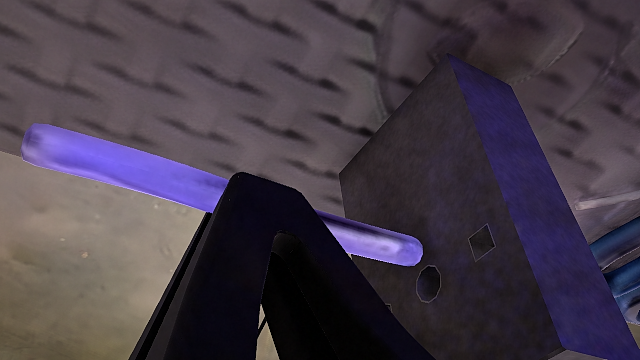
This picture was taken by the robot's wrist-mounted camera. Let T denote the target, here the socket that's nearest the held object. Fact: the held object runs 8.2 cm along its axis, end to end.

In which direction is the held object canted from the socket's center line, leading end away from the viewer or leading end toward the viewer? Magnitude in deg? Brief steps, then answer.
If it were straight, the held object would be seen about 52° from end-on
It's seen about 48° from end-on
Its tail end leans 52 - 48 = 4° toward the viewer, so its leading end points away from the viewer
Answer: away, 4 deg
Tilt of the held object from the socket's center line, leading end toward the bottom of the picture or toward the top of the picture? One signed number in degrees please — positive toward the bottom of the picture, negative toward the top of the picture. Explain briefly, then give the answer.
Leading end at (415, 253)
50 mm back along its center line: (214, 195)
If it were straight, that would be at (208, 189)
The difference has a component of 4.1 px toward the bottom of the picture
At about 5.47 px/mm, that's 4.1 / 5.47 = 0.7 mm
Its tail end leans asin(0.7 / 50) = 1° that way, so its leading end points toward the top of the picture
Answer: -1
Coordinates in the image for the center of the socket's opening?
(428, 283)
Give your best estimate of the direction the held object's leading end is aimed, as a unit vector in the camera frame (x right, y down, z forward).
[0.81, 0.27, 0.51]
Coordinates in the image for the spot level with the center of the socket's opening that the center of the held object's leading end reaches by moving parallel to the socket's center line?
(436, 259)
